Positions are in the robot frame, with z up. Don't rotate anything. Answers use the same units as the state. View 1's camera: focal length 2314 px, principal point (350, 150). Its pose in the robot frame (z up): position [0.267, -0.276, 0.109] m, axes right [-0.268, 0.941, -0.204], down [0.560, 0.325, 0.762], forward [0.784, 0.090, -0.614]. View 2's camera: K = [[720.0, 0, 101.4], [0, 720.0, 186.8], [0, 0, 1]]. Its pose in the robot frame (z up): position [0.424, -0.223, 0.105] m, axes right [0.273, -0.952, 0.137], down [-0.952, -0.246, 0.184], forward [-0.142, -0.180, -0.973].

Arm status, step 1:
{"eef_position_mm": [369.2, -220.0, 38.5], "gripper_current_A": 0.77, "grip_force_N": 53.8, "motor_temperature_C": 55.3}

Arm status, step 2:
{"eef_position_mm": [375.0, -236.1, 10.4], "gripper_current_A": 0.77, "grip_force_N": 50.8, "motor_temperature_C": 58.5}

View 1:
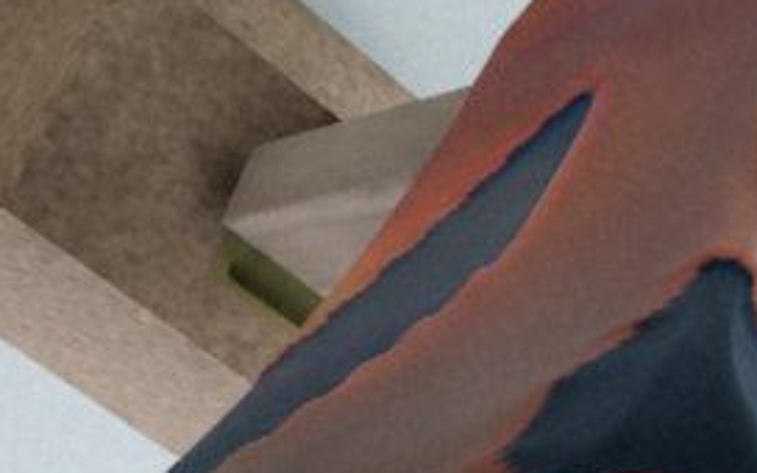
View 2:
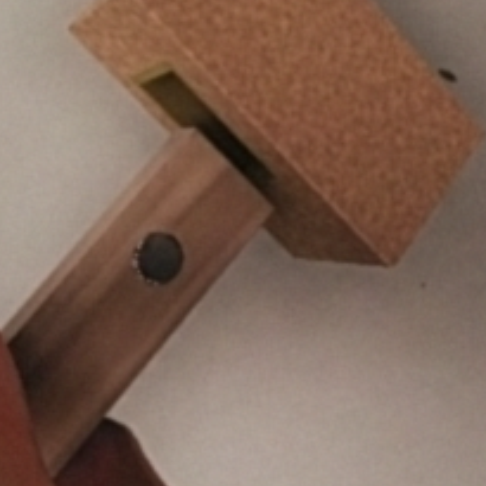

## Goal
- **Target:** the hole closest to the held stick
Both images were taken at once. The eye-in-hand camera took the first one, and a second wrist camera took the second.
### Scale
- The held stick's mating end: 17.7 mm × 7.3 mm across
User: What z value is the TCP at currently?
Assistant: 10.4 mm

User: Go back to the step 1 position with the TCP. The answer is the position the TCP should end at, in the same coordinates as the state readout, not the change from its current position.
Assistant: [369.2, -220.0, 38.5]
